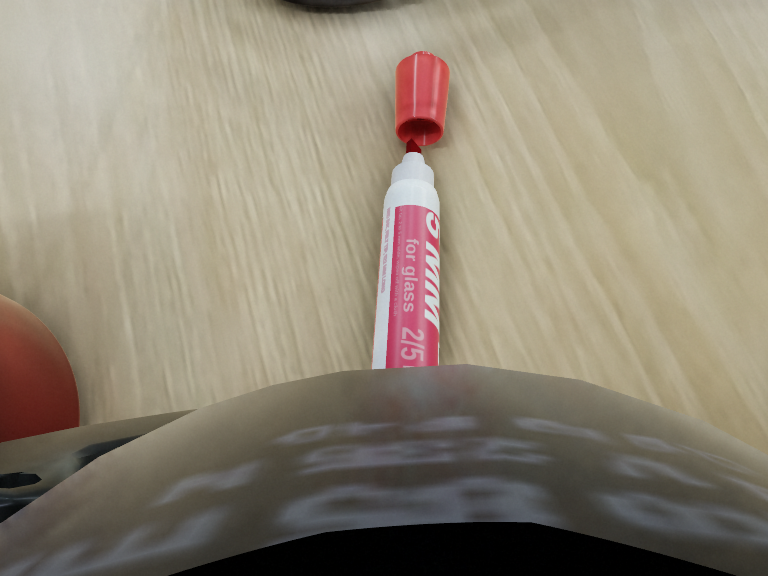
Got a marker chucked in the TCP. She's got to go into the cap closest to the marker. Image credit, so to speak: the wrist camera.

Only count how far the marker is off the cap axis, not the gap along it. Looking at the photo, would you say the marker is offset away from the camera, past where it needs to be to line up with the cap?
Yes

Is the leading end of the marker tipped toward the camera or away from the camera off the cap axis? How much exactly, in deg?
Away, 6.2 degrees

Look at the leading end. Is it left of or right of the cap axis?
Left

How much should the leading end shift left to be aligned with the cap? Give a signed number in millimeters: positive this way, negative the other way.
-2.1

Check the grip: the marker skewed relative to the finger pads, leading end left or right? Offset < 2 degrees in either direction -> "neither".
neither
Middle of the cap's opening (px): (419, 132)
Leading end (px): (412, 142)
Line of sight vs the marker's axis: 47.1 degrees
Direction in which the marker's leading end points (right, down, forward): [0.05, -0.86, 0.51]
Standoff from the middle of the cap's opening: 1.8 mm
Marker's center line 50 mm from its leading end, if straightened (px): (403, 286)
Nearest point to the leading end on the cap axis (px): (419, 136)
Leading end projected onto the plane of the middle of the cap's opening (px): (412, 137)
